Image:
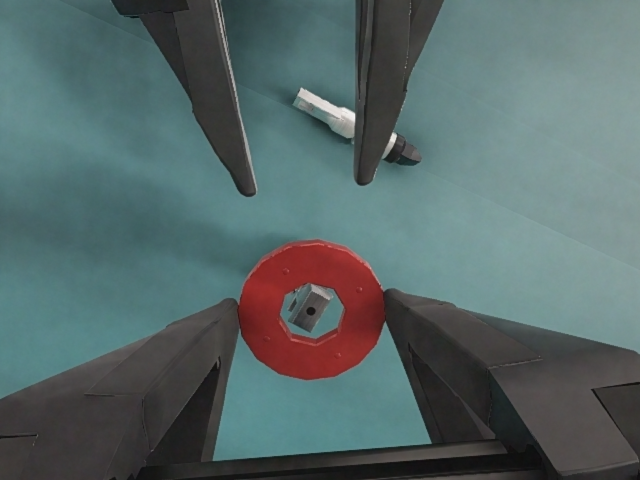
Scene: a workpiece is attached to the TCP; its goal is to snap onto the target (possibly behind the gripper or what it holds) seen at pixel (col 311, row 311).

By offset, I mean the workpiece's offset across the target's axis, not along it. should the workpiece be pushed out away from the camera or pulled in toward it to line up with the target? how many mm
pushed out away from the camera, 5.9 mm
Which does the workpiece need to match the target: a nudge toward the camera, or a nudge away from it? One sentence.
It needs a nudge away from the camera.
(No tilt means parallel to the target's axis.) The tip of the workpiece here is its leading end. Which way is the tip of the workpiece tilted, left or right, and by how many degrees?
Right, 2 degrees
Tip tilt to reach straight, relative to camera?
2° away from the camera.
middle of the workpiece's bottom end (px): (311, 308)
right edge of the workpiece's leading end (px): (383, 296)
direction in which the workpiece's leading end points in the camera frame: [-0.05, -0.28, 0.96]
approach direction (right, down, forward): [-0.08, -0.24, 0.97]
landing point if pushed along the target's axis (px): (309, 294)
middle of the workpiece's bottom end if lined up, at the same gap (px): (313, 326)
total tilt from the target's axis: 3°
